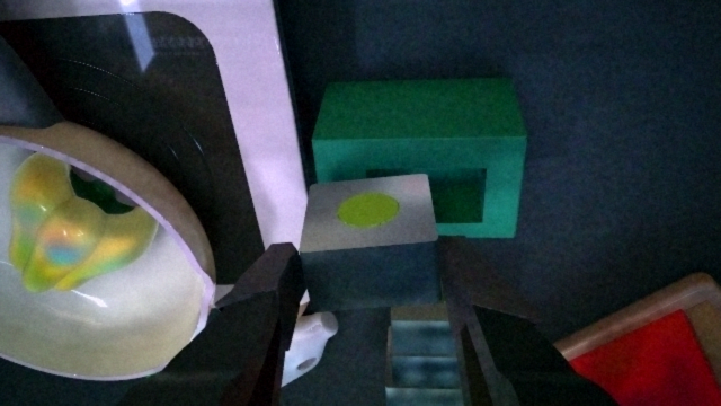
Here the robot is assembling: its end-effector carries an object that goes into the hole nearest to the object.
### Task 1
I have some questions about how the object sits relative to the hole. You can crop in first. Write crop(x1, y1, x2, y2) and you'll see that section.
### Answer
crop(170, 26, 550, 406)
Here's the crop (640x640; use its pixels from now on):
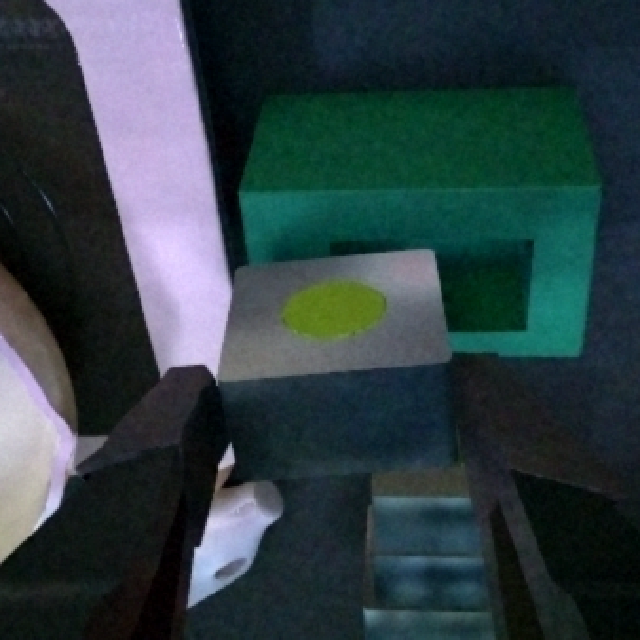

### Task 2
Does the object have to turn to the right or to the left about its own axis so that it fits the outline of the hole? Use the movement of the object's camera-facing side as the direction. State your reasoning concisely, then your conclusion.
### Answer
Across its leading end, its midline runs from (245, 313) to (436, 295)
Matched to the hole, that would run from (244, 309) to (436, 300)
So it's rolled about 3° to the left
=> Right

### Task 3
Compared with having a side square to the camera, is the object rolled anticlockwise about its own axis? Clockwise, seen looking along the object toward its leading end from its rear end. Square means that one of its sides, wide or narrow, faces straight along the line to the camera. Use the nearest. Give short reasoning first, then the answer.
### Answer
Across its leading end, its midline runs from (245, 313) to (436, 295)
Square to the camera, that would run from (244, 304) to (436, 304)
So it's rolled about 6° anticlockwise
=> Yes

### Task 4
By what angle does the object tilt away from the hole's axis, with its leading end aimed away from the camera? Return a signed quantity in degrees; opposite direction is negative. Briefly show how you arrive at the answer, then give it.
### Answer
If it were straight, the object would be seen about 39° from end-on
It's seen about 32° from end-on
Its rear end leans 39 - 32 = 7° nearer to the camera, so its leading end points further from the camera
=> +7

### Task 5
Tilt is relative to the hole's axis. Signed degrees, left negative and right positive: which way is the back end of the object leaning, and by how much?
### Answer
+4°

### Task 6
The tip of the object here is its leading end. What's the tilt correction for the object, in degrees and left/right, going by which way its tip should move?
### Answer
4° right
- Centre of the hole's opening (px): (430, 287)
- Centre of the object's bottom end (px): (340, 304)
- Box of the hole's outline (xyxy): [329, 238, 534, 333]
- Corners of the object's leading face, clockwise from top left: (236, 266), (433, 247), (439, 341), (253, 357)
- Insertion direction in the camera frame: [0.08, -0.61, 0.78]
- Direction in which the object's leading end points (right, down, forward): [0.02, -0.52, 0.85]
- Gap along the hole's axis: 6.6 mm
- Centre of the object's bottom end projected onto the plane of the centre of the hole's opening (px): (342, 284)
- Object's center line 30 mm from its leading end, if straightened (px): (328, 412)
